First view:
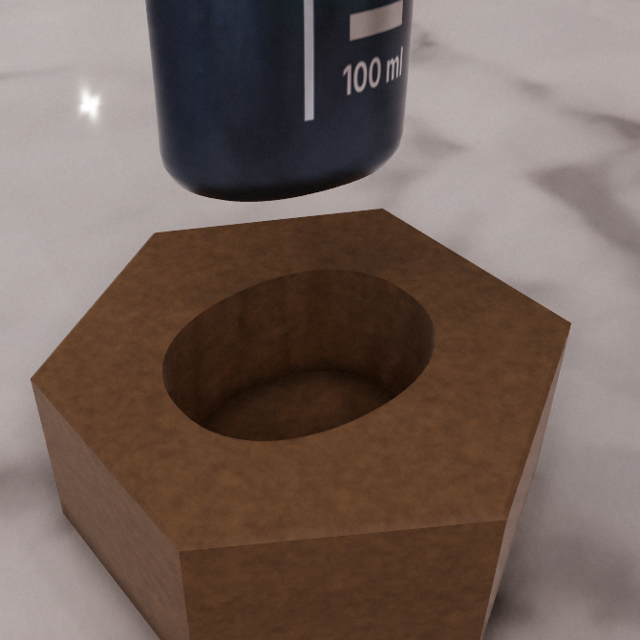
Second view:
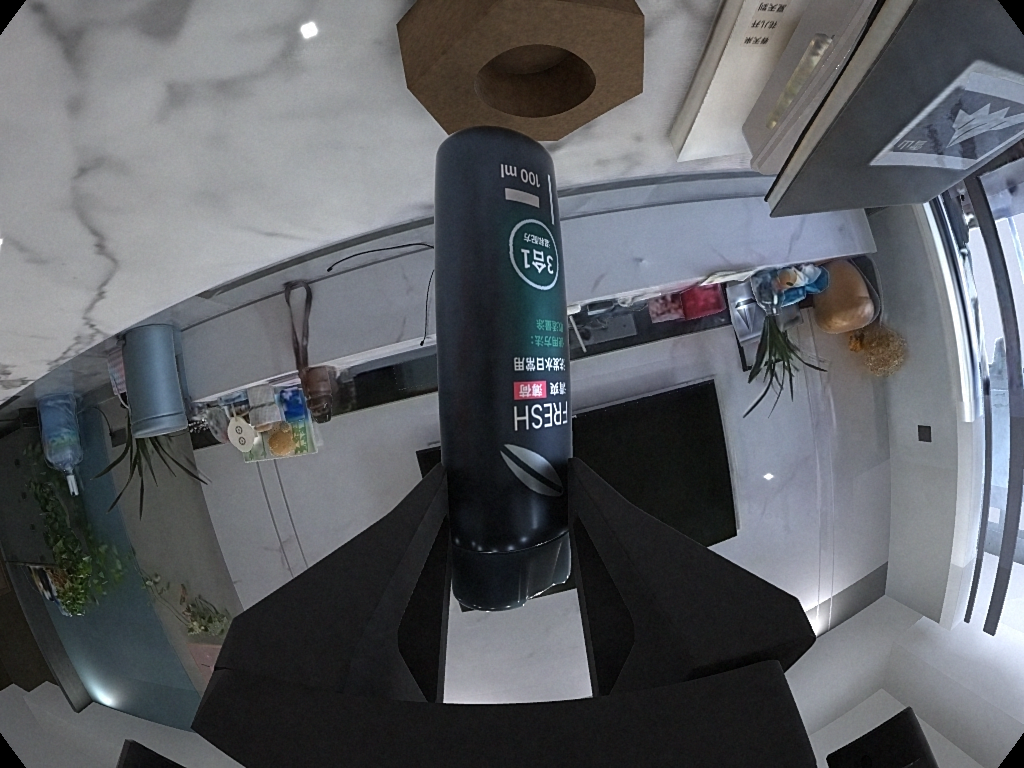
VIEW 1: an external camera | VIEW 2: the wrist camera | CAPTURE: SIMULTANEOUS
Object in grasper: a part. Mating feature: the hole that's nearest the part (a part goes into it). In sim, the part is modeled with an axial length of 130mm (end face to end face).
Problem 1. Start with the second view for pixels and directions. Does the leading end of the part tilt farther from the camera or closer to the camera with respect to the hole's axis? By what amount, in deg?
2° farther
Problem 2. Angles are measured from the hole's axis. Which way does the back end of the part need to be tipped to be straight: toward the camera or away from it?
The back end needs to be tipped away from the camera.
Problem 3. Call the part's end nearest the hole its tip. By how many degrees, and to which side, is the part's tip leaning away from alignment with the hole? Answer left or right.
10 degrees, right
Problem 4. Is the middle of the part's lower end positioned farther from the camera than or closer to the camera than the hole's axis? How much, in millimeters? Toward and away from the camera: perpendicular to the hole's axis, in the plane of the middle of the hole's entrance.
1.3 mm farther
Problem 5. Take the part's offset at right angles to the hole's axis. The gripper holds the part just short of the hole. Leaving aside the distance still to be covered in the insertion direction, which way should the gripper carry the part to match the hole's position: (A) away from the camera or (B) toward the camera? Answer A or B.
B
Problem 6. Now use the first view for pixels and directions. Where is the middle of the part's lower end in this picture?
(281, 167)
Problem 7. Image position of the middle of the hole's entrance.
(298, 347)
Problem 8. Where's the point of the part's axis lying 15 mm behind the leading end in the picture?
(283, 67)
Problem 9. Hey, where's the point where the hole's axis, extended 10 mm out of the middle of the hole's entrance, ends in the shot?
(298, 295)
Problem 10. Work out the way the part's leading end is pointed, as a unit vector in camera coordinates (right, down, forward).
[0.05, 0.84, 0.53]
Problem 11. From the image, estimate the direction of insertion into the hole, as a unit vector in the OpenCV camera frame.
[0.10, 0.73, 0.67]
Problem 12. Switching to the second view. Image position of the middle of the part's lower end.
(496, 150)
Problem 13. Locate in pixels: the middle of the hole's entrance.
(538, 84)
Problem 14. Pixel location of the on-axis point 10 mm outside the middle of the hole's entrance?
(546, 107)
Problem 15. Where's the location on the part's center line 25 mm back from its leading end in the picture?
(499, 223)
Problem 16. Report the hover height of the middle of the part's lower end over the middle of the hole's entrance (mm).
20.0
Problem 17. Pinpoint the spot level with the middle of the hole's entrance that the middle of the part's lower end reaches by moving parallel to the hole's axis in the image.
(482, 102)
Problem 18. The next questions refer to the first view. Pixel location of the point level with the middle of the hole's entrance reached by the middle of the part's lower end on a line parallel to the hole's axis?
(282, 274)
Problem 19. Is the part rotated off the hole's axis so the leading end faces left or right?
Left
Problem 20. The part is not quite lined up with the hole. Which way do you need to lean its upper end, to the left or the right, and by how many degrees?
To the left, 2°
